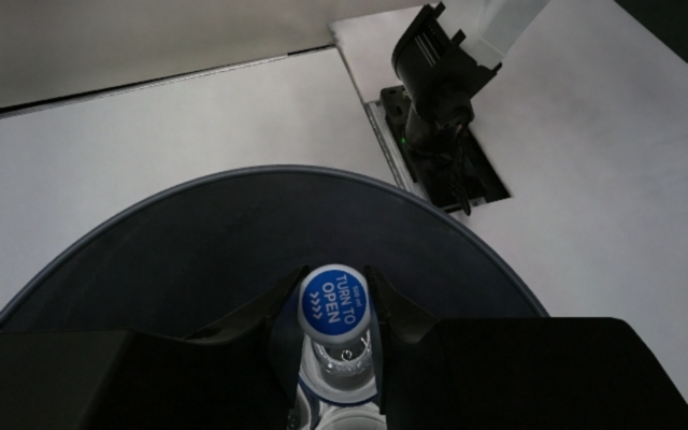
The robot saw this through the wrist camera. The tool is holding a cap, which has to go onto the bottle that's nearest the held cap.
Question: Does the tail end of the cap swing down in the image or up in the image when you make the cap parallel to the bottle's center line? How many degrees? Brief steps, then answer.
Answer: Lower end at (336, 309)
10 mm back along its center line: (335, 304)
If it were straight, that would be at (335, 304)
The difference has a component of 0.3 px up in the image
At about 2.58 px/mm, that's 0.3 / 2.58 = 0.1 mm
Its tail end leans asin(0.1 / 10) = 1° that way, so its lower end points down in the image
Answer: Down, 1 degree
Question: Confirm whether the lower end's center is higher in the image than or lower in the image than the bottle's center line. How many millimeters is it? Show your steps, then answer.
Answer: Lower end at (336, 309), bottle at (343, 333)
Gap along the axis ≈ 2.3 mm
Pushed straight on, it lands at (336, 310)
Its miss has a component of 22.9 px up in the image
Scale that way ≈ 2.47 px/mm
Offset = 22.9 / 2.47 = 9.3 mm
Answer: Higher, 9.3 mm
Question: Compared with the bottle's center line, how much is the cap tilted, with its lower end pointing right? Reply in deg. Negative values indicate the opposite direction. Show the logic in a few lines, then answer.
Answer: Lower end at (336, 309)
10 mm back along its center line: (335, 304)
If it were straight, that would be at (335, 304)
The difference has a component of 0.5 px left
At about 2.52 px/mm, that's 0.5 / 2.52 = 0.2 mm
Its tail end leans asin(0.2 / 10) = 1° that way, so its lower end points right
Answer: +1
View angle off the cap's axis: 11 degrees
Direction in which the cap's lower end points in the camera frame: [0.04, 0.46, 0.89]
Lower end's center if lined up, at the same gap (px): (343, 332)
